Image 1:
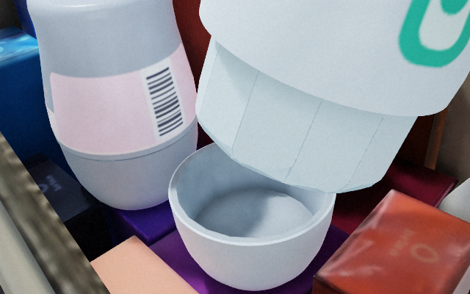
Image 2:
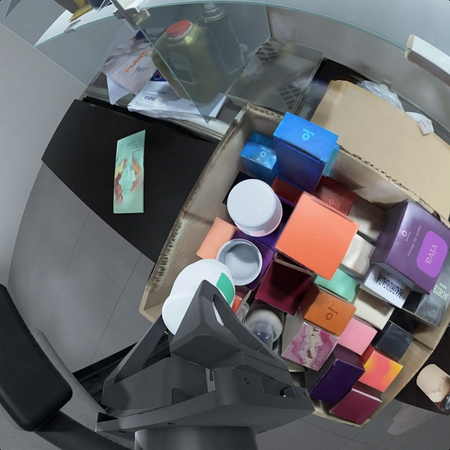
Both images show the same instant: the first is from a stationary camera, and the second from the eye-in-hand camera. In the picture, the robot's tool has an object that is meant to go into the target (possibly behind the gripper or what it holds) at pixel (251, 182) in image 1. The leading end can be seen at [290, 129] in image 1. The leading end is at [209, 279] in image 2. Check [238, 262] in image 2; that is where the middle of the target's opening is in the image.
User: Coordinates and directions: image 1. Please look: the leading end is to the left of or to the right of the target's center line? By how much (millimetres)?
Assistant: 10.7 mm right

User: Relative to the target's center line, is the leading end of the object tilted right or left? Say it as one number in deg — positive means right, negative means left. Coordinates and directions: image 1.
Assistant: -19

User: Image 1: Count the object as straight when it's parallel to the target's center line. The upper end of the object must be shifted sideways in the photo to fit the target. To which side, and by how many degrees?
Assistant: Left, 19°

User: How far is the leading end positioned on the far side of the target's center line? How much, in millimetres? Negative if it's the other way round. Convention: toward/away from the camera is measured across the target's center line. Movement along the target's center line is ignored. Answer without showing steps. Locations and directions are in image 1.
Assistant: -24.9

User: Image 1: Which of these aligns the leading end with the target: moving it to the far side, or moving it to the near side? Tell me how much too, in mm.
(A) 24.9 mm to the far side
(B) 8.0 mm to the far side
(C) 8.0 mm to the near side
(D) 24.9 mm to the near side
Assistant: A

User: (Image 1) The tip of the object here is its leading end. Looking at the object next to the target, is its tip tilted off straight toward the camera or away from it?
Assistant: Its tip is tilted off toward the camera.

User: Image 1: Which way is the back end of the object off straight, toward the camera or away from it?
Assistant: Away from the camera, by 3°.
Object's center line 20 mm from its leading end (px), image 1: [322, 51]
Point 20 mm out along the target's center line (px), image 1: [249, 130]
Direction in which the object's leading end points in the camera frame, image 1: [-0.28, 0.80, 0.53]
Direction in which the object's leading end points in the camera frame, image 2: [0.13, -0.18, 0.97]
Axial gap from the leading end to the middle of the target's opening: 36.7 mm
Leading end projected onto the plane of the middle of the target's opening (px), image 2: [220, 276]
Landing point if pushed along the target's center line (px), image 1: [288, 239]
